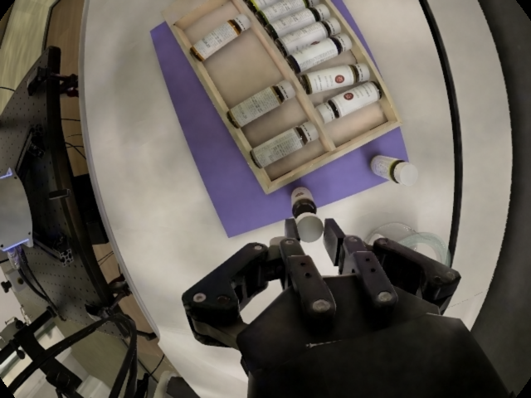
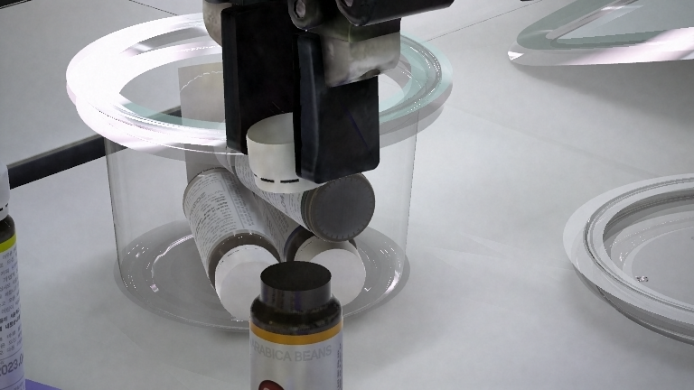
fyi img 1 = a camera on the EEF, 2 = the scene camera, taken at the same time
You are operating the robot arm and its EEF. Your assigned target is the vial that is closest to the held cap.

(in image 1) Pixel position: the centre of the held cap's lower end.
[307, 224]
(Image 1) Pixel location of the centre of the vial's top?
[305, 213]
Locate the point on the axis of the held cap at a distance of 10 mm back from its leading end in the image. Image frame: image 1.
[309, 228]
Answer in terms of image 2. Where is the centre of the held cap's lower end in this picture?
[295, 176]
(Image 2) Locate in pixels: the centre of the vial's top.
[295, 275]
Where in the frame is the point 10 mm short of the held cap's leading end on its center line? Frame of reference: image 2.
[290, 140]
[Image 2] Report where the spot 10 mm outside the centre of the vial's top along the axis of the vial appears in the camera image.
[295, 240]
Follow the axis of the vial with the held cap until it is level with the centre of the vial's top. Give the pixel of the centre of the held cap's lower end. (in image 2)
[296, 276]
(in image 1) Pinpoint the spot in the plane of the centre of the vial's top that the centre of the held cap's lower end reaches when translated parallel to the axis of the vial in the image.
[304, 213]
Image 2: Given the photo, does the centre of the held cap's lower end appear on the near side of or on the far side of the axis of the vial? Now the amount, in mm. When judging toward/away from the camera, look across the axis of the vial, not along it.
0.4 mm to the near side
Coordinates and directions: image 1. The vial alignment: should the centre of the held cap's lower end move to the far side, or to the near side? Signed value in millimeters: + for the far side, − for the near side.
0.2
